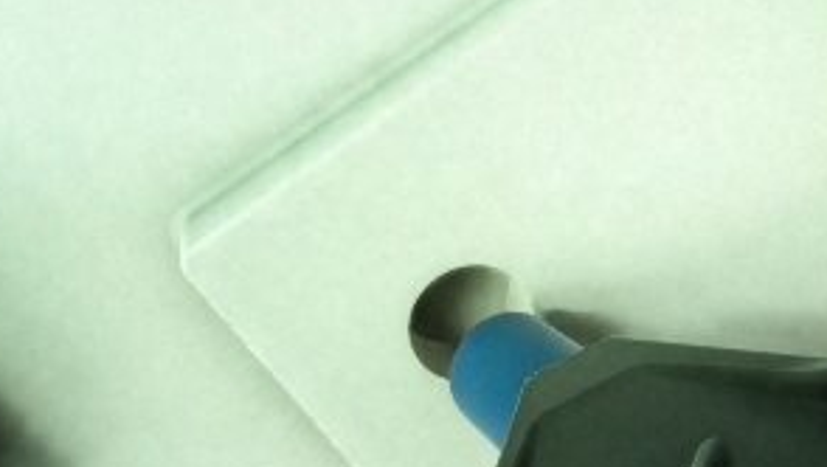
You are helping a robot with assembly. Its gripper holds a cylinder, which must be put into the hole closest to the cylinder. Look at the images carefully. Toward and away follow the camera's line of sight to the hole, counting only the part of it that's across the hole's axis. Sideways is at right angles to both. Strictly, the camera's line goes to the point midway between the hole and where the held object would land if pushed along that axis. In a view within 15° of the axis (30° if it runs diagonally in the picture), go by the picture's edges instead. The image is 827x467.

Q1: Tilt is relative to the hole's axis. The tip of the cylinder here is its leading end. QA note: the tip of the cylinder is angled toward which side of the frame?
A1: Left
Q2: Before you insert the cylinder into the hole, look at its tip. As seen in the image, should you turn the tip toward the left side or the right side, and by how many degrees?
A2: The right side, 9.3 degrees
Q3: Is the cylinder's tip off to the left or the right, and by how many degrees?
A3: The left, 9.3°
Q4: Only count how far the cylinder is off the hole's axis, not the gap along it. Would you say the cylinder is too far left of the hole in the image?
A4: No
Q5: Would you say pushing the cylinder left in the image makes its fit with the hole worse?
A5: No
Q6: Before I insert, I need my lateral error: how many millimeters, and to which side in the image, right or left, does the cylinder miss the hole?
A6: 0.9 mm, right
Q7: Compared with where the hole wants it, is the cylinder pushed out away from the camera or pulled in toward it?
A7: Pushed out
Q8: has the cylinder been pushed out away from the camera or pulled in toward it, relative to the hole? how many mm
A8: pushed out away from the camera, 3.8 mm
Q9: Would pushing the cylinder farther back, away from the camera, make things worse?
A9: Yes
